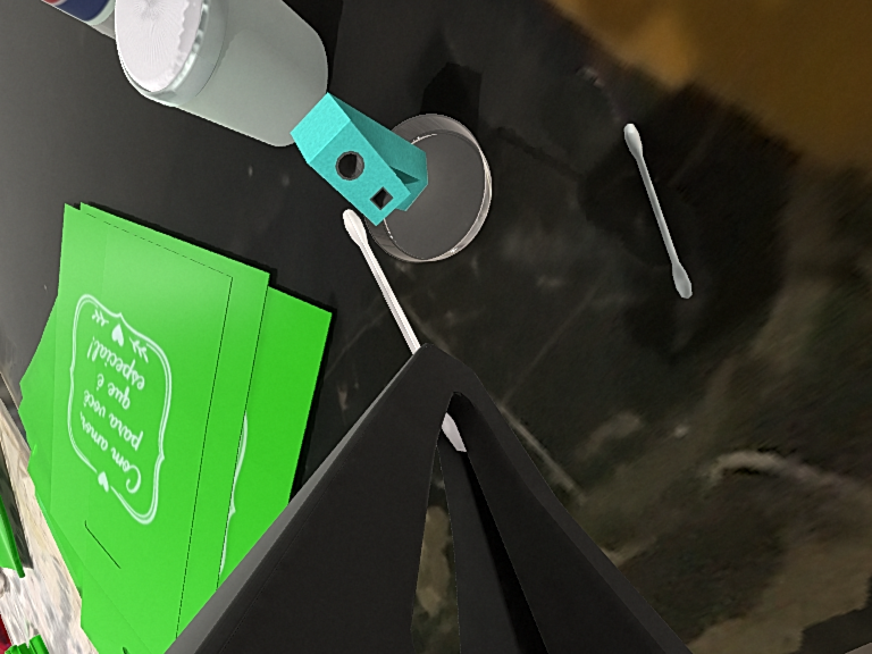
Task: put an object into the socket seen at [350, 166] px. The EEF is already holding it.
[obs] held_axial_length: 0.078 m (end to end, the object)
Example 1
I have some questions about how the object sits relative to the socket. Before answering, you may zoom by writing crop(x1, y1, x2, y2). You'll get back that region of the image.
crop(250, 130, 430, 310)
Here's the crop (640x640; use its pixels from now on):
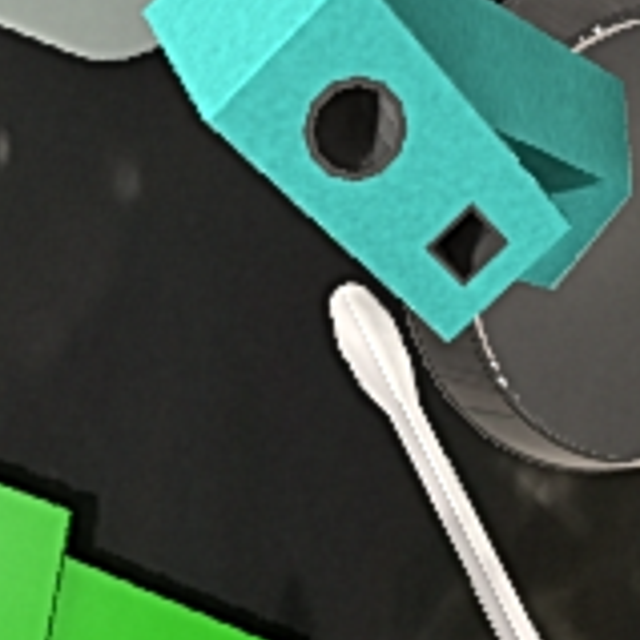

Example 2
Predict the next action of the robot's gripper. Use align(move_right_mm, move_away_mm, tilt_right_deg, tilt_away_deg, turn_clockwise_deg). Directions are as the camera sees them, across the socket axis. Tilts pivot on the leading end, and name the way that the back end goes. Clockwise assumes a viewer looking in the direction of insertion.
align(9.0, 4.3, 3, -2, 0)

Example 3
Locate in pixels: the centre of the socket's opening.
[356, 130]

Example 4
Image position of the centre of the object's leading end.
[345, 292]

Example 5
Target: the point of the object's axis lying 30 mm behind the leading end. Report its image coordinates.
[466, 534]

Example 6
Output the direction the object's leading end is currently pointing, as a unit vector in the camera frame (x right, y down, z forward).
[-0.42, -0.76, 0.50]

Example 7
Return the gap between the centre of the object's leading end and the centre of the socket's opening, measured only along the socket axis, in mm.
26.4 mm

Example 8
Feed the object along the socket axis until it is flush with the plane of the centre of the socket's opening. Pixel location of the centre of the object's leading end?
[256, 144]
